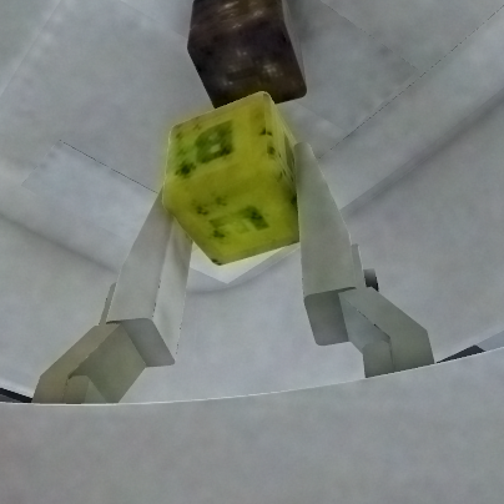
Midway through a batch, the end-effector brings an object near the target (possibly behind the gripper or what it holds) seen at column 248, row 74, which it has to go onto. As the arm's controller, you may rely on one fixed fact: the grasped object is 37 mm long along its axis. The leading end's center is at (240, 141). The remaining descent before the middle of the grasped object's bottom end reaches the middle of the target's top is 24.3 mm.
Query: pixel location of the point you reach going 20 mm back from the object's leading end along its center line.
(240, 184)
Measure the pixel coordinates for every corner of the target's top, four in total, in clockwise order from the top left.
(186, 49), (282, 23), (307, 98), (219, 120)
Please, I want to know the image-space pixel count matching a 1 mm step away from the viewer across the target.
2.2
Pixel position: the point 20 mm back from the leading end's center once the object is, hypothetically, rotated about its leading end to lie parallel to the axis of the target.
(239, 185)
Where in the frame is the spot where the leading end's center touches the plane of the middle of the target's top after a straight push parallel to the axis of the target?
(240, 96)
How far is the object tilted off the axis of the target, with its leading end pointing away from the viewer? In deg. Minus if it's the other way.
+1.2
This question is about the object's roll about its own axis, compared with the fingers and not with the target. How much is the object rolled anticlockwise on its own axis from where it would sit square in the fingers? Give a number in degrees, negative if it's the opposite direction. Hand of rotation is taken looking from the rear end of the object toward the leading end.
+10.8
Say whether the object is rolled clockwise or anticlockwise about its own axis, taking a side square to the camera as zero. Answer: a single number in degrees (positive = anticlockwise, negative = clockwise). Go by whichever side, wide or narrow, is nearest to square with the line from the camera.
+25.0
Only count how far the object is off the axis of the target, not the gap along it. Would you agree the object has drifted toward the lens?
No
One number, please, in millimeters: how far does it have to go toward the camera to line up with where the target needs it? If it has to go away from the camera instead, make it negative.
+10.4 mm
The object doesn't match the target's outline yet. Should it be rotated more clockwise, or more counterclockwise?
It should be rotated more clockwise.
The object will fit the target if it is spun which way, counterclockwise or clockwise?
clockwise
